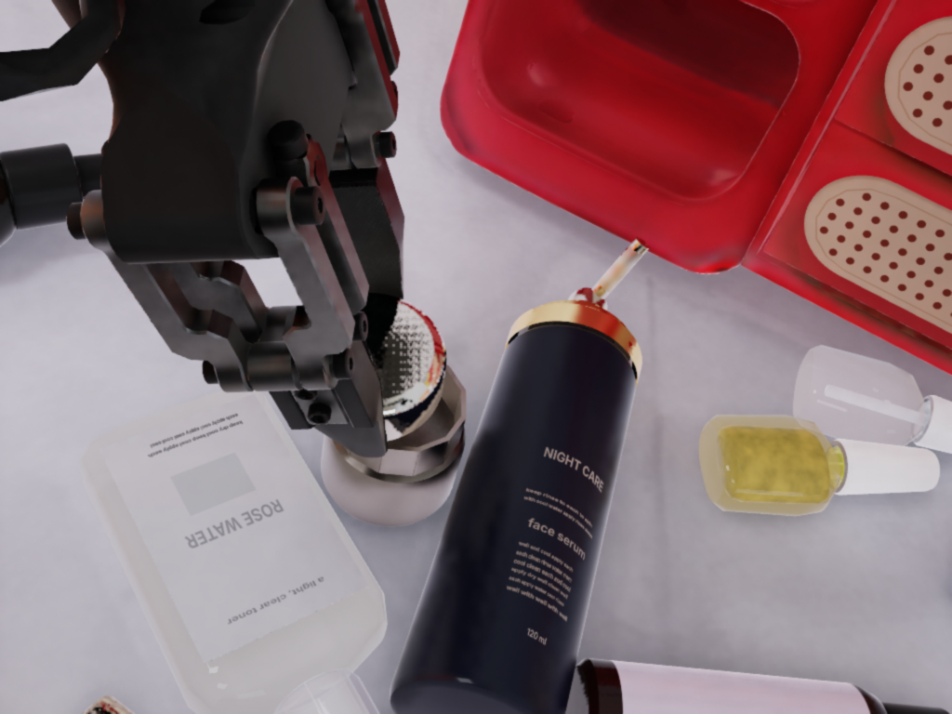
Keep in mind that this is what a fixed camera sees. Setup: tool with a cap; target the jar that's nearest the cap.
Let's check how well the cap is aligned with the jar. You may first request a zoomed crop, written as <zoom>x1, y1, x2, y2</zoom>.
<zoom>140, 210, 510, 580</zoom>
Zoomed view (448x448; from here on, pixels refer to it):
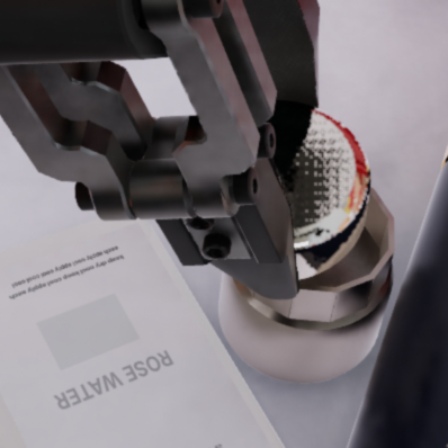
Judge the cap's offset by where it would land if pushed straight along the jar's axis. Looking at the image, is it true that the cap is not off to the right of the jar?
Yes
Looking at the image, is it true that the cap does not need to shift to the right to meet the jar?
No
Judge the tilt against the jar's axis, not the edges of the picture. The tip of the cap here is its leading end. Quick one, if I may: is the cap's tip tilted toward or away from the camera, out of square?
Away
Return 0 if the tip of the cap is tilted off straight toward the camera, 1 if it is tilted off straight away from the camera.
1
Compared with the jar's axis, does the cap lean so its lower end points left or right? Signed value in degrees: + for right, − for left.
4
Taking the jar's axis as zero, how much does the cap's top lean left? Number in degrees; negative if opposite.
4
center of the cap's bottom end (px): [277, 203]
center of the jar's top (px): [318, 227]
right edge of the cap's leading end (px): [366, 216]
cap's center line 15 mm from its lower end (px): [278, 165]
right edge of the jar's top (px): [395, 241]
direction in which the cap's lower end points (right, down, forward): [-0.10, 0.55, 0.83]
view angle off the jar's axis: 38°
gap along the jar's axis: 5.1 mm
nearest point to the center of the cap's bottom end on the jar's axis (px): [321, 213]
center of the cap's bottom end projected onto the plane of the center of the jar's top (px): [275, 217]
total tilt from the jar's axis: 8°
